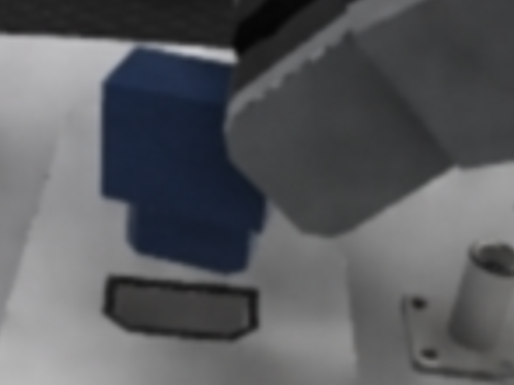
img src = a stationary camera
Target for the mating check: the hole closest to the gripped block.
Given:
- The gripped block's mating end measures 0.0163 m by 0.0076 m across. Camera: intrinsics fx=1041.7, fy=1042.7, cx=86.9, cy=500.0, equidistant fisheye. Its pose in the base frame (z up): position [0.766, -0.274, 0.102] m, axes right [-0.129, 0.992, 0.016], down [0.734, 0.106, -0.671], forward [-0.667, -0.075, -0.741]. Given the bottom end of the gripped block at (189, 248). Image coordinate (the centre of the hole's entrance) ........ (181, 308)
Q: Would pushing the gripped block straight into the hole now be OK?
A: No. Twist the gripped block 14.8° anticlockwise, as seen from its rear end. Then push it straight in.
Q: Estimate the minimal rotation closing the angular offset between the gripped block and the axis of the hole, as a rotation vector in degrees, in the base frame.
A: [-1, -1, 0]
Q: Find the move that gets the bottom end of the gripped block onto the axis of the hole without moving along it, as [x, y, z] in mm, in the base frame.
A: [0.3, -0.3, 0.0]
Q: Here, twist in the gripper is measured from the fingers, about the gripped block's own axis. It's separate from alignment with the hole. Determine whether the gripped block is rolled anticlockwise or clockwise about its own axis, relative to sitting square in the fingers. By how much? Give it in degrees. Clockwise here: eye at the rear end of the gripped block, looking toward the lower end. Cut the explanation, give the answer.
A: 14.3° clockwise
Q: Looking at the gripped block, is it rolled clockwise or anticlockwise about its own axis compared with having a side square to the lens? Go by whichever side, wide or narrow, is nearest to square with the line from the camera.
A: clockwise
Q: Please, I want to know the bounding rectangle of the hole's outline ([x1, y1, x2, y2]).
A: [114, 281, 248, 334]
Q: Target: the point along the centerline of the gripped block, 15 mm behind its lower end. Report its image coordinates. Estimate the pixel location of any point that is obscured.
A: (197, 149)
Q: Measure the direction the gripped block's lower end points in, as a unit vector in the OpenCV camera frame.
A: [0.00, 0.66, 0.75]
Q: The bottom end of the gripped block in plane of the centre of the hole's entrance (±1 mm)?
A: no
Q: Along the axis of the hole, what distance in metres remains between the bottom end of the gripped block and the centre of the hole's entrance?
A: 0.0097 m
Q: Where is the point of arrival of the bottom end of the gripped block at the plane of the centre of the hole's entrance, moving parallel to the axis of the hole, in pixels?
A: (184, 307)
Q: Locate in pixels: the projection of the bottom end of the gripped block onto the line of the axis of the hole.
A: (187, 249)
